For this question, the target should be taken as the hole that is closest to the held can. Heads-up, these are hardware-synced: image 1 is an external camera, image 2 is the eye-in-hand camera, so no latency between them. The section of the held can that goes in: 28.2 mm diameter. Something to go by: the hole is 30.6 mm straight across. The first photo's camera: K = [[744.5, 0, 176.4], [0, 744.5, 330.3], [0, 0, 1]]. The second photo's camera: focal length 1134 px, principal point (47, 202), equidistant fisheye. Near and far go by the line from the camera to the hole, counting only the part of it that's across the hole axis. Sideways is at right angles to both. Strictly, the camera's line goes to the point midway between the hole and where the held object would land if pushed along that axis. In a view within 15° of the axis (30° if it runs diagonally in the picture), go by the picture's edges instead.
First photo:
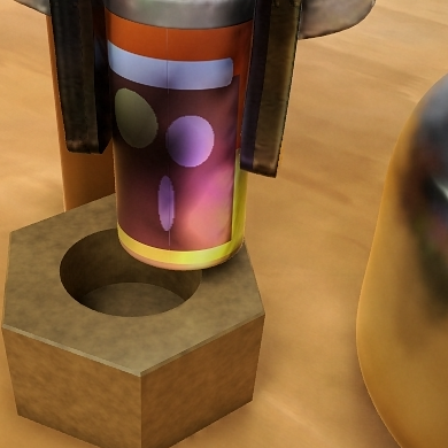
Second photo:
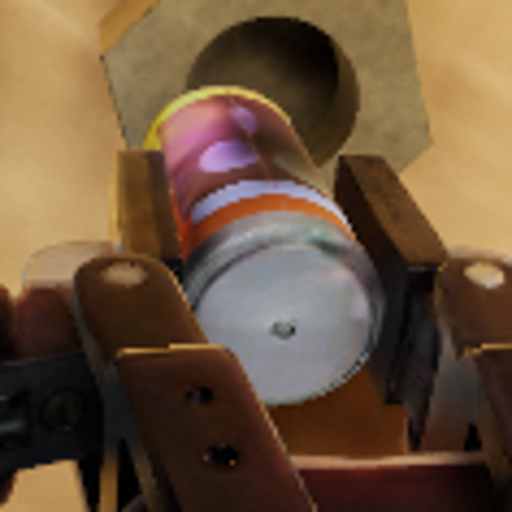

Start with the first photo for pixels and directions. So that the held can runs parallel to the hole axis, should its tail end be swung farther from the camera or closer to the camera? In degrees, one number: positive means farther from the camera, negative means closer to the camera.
-5
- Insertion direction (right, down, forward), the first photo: [-0.03, 0.71, 0.70]
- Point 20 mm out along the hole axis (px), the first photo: (129, 190)
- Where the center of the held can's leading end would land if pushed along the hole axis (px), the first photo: (179, 247)
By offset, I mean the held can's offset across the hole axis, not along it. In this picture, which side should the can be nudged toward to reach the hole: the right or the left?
It should be nudged toward the left.
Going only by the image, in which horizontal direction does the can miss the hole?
Rightward
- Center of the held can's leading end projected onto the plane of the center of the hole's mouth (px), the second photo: (218, 153)
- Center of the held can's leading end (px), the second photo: (219, 157)
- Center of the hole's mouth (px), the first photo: (130, 269)
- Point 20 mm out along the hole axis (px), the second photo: (293, 135)
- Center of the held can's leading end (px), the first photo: (180, 239)
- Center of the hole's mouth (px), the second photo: (272, 100)
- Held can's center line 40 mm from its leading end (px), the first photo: (188, 58)
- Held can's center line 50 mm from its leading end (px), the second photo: (263, 308)
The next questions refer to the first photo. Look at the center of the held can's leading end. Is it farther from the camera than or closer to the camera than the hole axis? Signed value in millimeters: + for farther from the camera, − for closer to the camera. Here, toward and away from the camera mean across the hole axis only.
7.9
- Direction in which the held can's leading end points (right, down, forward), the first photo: [-0.04, 0.78, 0.63]
